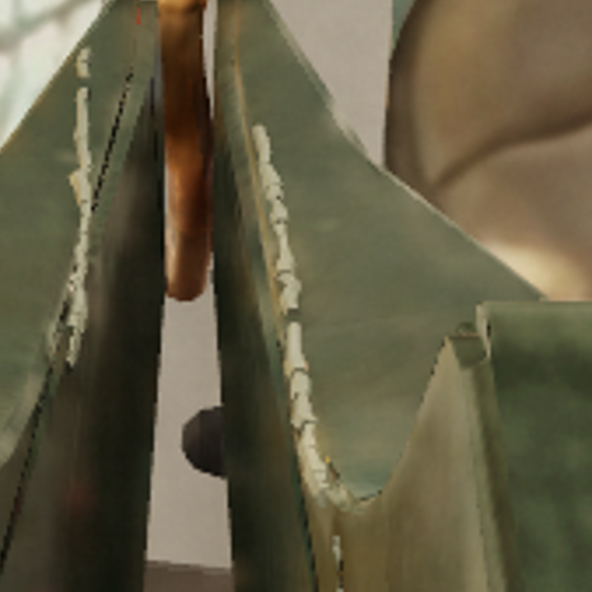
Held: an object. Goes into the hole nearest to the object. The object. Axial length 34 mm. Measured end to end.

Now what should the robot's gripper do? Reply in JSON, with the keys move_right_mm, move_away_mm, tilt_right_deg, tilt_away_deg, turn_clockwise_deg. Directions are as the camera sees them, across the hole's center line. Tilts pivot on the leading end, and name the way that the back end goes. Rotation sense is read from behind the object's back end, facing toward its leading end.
{"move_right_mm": 3.9, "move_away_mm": 3.0, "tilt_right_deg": 1, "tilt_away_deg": -1, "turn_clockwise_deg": 0}

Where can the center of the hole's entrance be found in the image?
(228, 441)

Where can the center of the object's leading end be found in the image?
(183, 284)

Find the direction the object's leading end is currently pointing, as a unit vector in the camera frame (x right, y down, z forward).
[-0.02, 0.76, 0.64]

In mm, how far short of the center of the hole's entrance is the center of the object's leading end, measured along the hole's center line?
23.1 mm

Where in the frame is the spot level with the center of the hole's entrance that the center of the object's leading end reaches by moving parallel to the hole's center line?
(177, 471)
